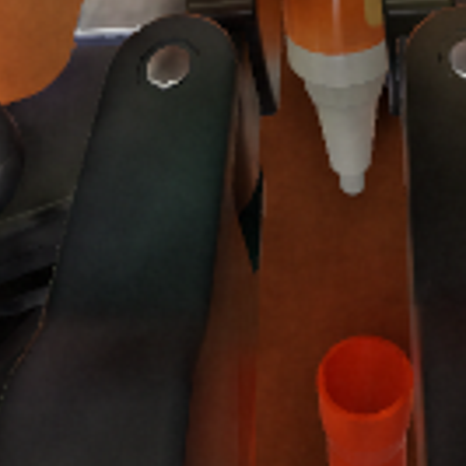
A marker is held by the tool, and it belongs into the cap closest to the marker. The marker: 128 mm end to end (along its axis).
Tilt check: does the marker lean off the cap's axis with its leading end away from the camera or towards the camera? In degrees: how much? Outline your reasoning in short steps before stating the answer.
If it were straight, the marker would be seen about 55° from end-on
It's seen about 47° from end-on
Its tail end leans 55 - 47 = 8° towards the camera, so its leading end points away from the camera
Answer: away, 8 degrees

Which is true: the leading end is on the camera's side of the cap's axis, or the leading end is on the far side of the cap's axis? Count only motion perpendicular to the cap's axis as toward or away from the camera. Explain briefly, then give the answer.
Leading end at (352, 188), cap at (364, 375)
Gap along the axis ≈ 29.5 mm
Pushed straight in, it lands at (358, 366)
Its miss has a component of 8.8 px away from the camera
Scale that way ≈ 5.78 px/mm
Offset = 8.8 / 5.78 = 1.5 mm
Answer: far side

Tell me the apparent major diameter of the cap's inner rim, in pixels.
83 px

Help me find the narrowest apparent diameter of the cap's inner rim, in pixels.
74 px

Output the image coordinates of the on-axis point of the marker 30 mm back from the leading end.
(340, 14)
